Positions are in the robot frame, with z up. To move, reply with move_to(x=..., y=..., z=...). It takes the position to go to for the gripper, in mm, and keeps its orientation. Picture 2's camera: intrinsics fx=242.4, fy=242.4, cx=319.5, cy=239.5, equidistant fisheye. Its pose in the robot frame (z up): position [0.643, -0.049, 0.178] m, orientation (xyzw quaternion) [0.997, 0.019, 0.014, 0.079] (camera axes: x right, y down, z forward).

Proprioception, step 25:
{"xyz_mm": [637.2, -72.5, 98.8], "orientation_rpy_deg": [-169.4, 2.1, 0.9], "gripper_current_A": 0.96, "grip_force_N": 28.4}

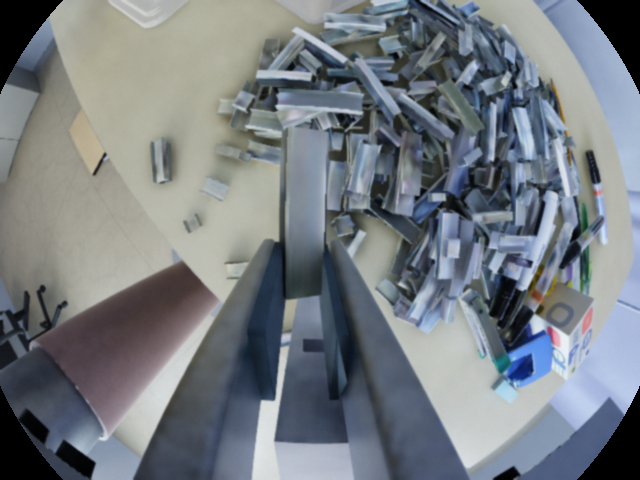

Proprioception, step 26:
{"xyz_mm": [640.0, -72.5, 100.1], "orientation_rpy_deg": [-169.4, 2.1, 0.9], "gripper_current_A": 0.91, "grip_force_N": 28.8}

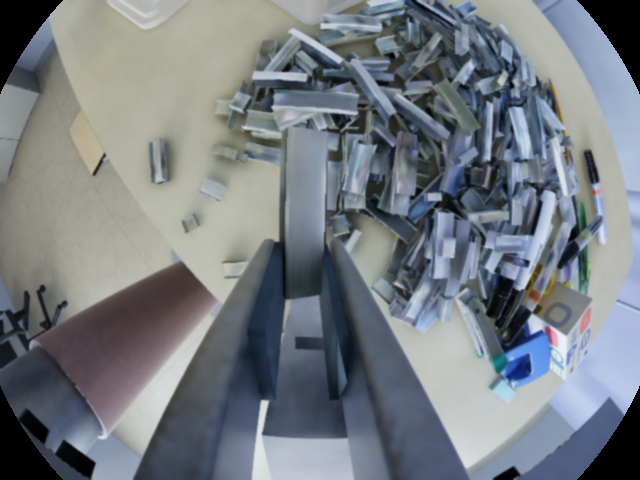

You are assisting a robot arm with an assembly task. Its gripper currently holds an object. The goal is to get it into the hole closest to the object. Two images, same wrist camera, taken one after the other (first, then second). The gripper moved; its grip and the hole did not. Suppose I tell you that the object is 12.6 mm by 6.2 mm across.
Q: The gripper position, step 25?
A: [637.2, -72.5, 98.8]
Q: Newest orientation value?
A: [-169.4, 2.1, 0.9]
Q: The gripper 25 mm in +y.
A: move_to(x=640.0, y=-47.5, z=100.1)
